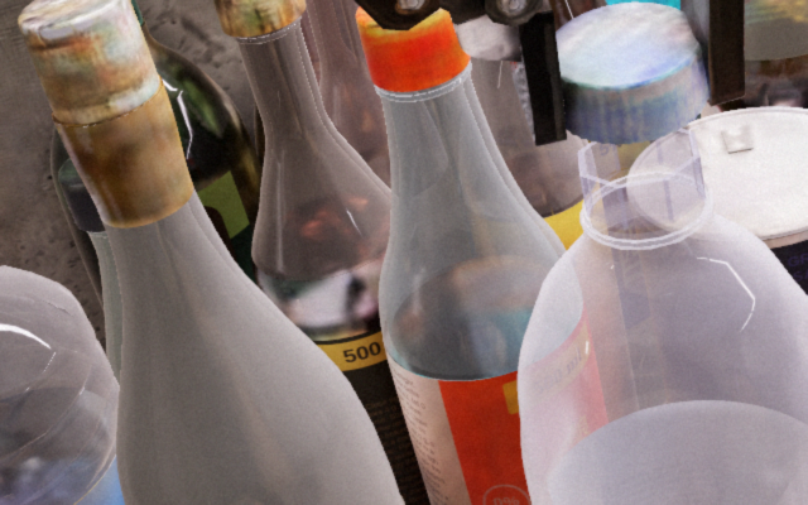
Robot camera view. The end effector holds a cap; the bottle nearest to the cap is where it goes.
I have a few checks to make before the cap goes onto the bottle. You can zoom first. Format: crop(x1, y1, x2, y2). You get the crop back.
crop(480, 0, 750, 270)
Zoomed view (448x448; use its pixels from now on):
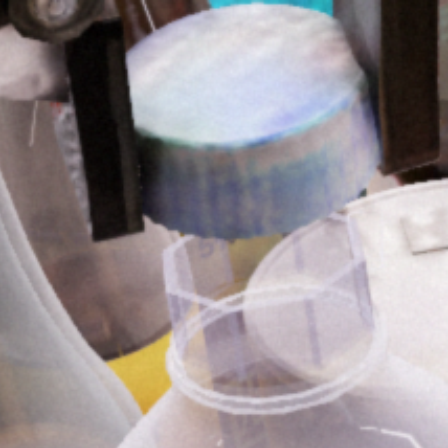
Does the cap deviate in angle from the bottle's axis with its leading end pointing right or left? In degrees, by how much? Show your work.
Leading end at (249, 162)
10 mm back along its center line: (241, 98)
If it were straight, that would be at (238, 93)
The difference has a component of 2.6 px right
At about 8.09 px/mm, that's 2.6 / 8.09 = 0.3 mm
Its top leans asin(0.3 / 10) = 2° that way, so its leading end points left
Final answer: Left, 2°
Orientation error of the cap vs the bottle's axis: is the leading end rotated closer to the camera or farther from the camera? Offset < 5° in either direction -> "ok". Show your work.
If it were straight, the cap would be seen about 62° from end-on
It's seen about 55° from end-on
Its top leans 62 - 55 = 7° closer to the camera, so its leading end points farther from the camera
Final answer: Farther
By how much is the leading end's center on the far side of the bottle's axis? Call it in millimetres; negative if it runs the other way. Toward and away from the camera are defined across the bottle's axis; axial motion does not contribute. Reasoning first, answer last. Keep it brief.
Leading end at (249, 162), bottle at (261, 255)
Gap along the axis ≈ 13.8 mm
Pushed straight on, it lands at (264, 254)
Its miss has a component of 0.2 px farther from the camera
Scale that way ≈ 3.85 px/mm
Offset = 0.2 / 3.85 = 0.1 mm
Final answer: 0.1
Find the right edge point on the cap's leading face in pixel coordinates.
(380, 143)
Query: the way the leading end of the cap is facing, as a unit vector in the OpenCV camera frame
[0.20, 0.74, 0.64]
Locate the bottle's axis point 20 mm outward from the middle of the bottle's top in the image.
(240, 120)
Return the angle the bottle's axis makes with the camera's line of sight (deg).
60°
